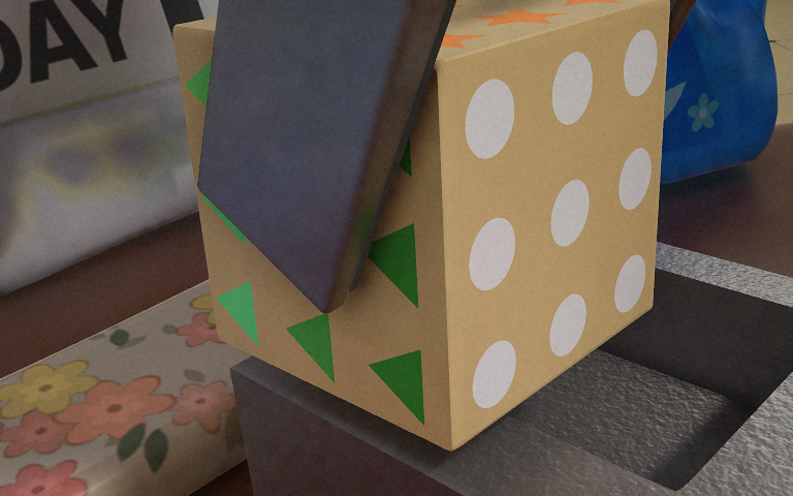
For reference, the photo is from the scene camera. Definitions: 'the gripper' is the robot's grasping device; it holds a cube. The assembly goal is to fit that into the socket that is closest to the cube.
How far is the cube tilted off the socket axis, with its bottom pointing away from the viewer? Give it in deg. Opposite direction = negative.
-2.8

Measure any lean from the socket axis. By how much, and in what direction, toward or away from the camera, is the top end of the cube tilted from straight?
2.8° away from the camera

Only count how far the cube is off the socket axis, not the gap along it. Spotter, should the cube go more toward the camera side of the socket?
No

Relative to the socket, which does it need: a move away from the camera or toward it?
away

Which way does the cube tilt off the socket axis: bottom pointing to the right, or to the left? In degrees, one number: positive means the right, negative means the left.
-1.2

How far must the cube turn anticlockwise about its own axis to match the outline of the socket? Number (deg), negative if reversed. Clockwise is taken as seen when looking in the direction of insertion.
-0.7

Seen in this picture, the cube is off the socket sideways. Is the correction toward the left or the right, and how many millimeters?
Toward the right, 31 mm

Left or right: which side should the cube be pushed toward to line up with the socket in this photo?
right
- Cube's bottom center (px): (435, 326)
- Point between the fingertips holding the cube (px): (419, 178)
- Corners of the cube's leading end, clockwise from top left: (216, 340), (422, 242), (653, 311), (455, 457)
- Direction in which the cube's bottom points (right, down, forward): [0.06, 0.92, 0.39]
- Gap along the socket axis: 7 mm
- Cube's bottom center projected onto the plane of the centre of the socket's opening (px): (438, 360)
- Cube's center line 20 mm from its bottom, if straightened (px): (427, 222)
